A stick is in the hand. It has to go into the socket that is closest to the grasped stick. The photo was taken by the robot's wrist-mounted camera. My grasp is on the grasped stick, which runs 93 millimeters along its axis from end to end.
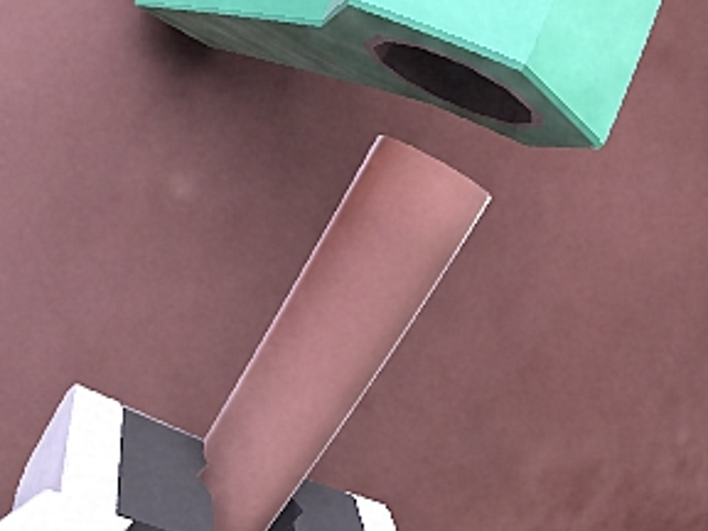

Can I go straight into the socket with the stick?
No. Tilt the stick's tail end 3° right, pivoting on its leading end. Move the stick 1.8 mm left and 3.0 mm to the far side. Then slide it straight in.
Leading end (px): (434, 166)
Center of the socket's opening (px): (452, 84)
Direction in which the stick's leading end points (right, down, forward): [0.48, -0.87, -0.11]
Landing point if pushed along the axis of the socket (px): (472, 86)
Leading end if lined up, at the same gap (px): (415, 161)
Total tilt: 3°
